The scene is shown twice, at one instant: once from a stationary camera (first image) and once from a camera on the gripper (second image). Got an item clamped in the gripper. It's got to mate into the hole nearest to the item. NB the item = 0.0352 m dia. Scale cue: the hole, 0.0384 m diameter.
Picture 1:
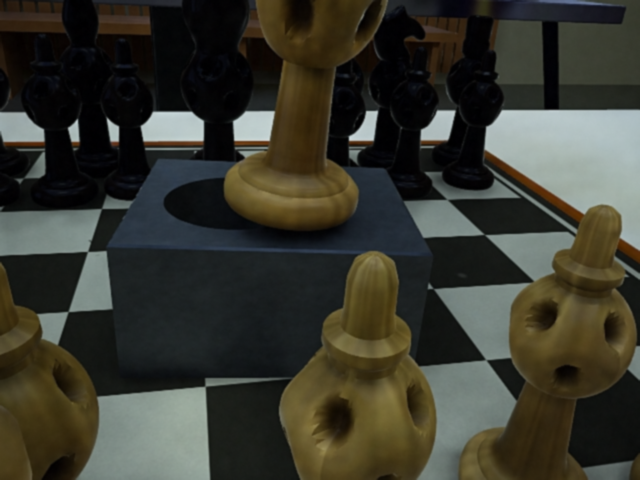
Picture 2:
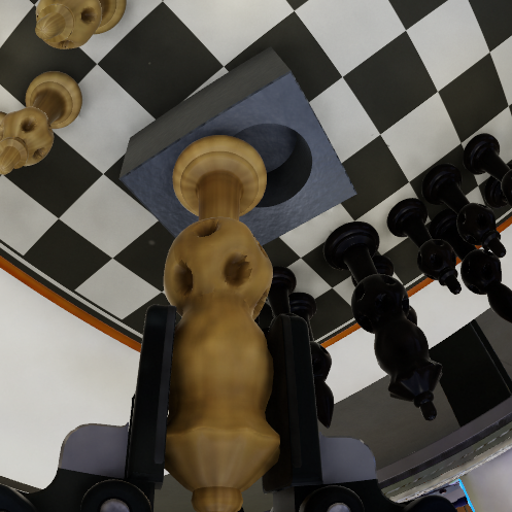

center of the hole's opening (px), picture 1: (234, 200)
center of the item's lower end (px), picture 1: (290, 200)
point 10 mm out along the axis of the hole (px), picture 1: (234, 167)
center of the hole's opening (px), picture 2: (265, 167)
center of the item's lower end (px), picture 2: (219, 175)
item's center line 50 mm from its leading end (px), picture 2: (220, 267)
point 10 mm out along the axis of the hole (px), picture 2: (269, 181)
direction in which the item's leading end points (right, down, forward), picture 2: [-0.04, -0.58, 0.82]
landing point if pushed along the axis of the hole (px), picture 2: (218, 169)
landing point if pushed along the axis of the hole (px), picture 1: (289, 217)
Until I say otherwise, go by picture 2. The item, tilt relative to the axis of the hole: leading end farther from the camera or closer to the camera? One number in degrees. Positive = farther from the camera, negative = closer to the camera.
1
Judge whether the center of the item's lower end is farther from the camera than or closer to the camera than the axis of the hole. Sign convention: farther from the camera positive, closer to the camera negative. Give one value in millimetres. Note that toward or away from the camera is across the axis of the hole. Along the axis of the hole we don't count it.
-4.4
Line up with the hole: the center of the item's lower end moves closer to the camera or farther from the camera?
farther
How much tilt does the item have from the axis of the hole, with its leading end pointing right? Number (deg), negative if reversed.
4
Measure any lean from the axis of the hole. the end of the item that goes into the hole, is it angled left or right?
right
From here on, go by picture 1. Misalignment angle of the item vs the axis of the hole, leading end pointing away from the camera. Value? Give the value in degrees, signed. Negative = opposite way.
3
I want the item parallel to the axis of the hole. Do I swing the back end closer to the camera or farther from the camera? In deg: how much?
farther, 3 deg
